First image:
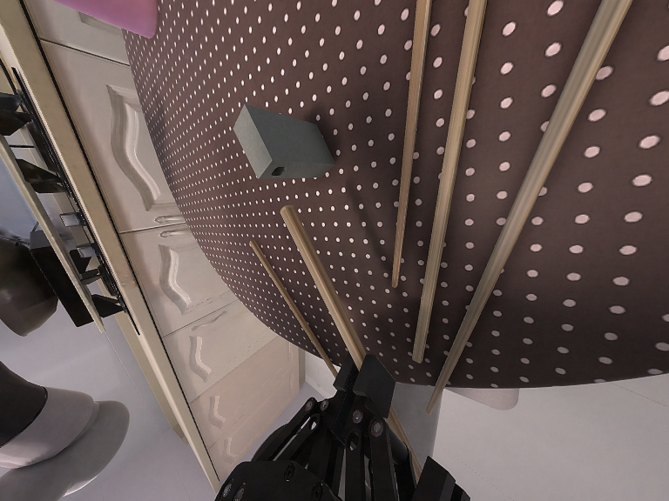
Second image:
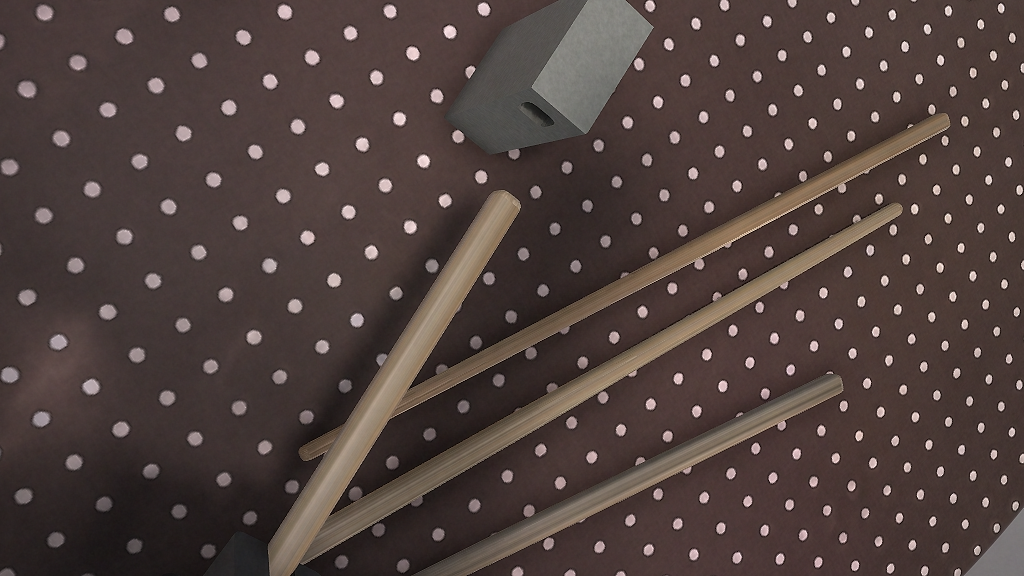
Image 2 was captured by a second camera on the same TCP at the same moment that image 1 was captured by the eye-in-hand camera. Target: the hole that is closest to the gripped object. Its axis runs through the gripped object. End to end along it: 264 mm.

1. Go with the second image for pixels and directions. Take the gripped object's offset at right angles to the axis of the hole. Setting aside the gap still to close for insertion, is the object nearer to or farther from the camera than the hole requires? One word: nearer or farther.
nearer

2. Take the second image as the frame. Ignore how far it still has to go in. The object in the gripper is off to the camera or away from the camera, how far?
To the camera, 8 mm.

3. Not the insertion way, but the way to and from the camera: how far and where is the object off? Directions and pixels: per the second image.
8 mm too close to the camera

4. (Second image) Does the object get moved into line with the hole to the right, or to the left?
left

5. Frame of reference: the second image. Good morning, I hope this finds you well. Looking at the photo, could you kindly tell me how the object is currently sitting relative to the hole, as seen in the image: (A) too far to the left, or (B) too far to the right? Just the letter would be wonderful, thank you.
B

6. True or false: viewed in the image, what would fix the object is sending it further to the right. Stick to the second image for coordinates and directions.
False
